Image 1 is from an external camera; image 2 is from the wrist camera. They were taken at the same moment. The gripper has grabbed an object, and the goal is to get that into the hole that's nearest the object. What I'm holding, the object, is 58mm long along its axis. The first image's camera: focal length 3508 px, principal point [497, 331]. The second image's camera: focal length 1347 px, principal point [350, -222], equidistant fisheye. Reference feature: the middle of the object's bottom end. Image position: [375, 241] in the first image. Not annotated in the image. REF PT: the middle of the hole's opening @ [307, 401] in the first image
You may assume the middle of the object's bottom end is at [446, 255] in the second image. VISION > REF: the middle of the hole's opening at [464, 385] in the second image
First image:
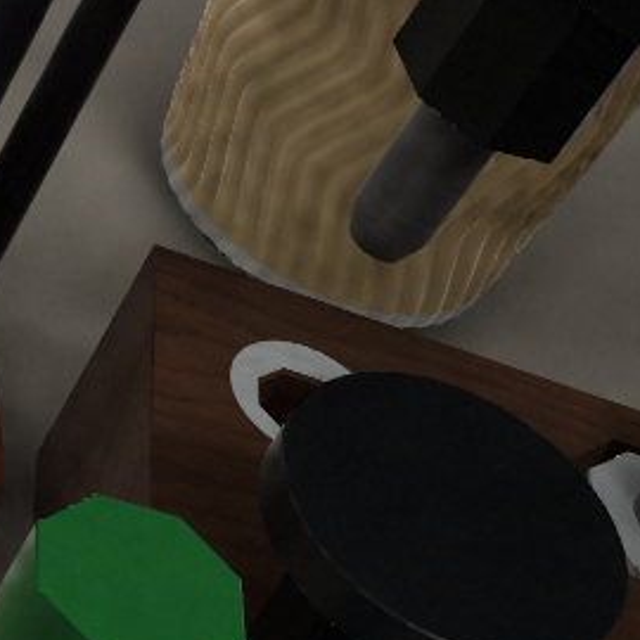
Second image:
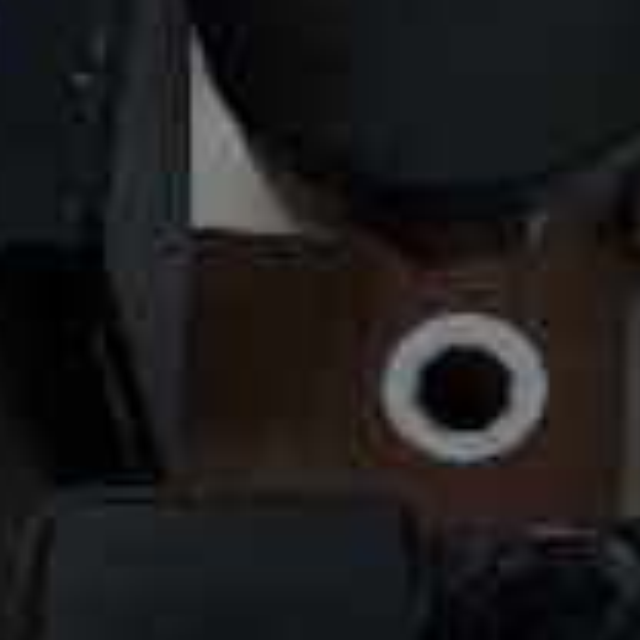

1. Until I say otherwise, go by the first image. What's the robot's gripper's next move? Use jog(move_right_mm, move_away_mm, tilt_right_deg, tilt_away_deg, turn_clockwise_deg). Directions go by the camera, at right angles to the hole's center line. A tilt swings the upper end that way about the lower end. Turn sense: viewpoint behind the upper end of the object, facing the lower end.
jog(2.9, 4.0, -4, -3, 0)
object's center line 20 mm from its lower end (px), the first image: [465, 116]
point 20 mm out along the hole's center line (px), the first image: [379, 283]
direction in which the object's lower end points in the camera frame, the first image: [-0.52, 0.68, 0.51]
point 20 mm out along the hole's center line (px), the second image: [467, 319]
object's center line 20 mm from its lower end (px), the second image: [449, 174]
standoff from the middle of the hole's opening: 27.3 mm
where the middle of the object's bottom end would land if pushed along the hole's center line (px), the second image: [446, 354]
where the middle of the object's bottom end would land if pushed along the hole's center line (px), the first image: [275, 405]

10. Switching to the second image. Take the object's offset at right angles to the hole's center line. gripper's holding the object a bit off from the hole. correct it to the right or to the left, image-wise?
to the right

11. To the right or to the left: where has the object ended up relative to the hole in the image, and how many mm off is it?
To the left, 2.4 mm

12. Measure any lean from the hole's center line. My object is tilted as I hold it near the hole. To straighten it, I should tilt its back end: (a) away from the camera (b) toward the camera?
a

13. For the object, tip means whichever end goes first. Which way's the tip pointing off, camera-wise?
Away from the camera.
